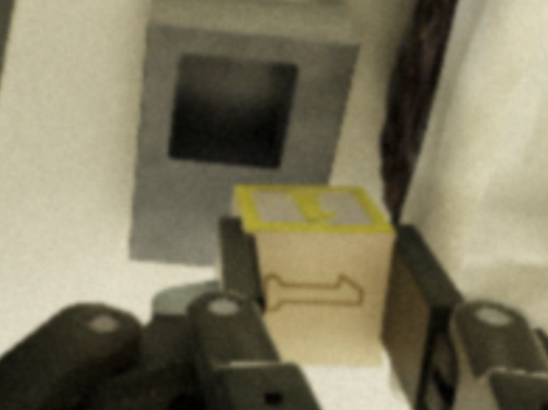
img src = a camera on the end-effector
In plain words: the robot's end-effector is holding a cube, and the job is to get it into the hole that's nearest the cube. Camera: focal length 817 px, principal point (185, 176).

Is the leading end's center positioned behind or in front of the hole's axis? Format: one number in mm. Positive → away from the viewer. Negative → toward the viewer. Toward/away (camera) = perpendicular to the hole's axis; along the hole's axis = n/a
18
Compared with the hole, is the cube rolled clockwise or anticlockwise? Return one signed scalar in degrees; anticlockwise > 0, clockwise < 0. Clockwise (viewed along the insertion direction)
5
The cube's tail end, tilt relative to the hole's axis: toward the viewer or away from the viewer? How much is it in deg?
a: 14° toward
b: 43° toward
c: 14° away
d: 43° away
a
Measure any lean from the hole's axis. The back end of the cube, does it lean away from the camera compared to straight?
No
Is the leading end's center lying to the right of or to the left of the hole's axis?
right
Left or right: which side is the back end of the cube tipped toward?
Right
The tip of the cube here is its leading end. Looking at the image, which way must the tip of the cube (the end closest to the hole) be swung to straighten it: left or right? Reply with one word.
right
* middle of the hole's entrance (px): (231, 113)
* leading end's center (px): (294, 246)
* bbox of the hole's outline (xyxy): [167, 51, 299, 170]
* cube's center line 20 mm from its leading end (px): (306, 281)
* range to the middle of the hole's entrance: 21.8 cm
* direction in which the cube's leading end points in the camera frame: [0.00, -0.29, 0.96]
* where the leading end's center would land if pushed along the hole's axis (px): (282, 167)
